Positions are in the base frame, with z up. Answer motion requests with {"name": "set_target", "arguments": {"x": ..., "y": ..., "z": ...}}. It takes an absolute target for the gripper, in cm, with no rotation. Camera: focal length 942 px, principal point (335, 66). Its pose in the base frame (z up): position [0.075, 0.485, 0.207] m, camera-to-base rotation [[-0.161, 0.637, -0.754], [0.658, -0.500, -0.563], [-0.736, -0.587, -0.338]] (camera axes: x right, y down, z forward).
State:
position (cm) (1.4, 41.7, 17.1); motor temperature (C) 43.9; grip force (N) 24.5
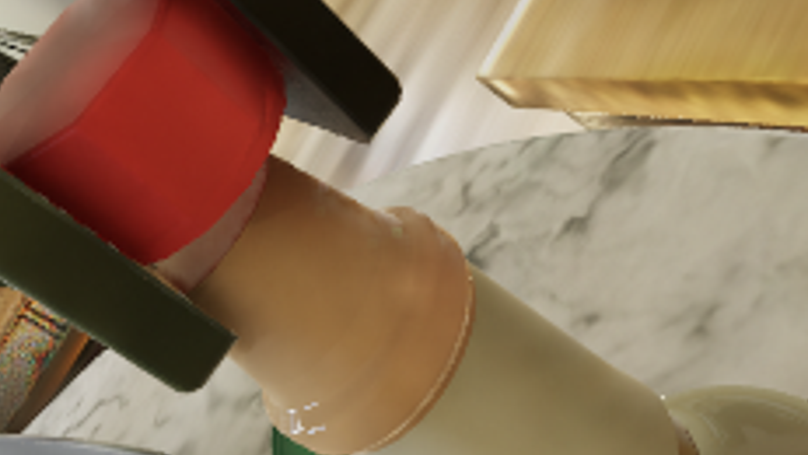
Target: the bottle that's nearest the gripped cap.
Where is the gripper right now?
(1.4, 41.7, 17.1)

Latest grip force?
24.5 N

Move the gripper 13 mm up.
{"name": "set_target", "arguments": {"x": 1.4, "y": 41.7, "z": 18.4}}
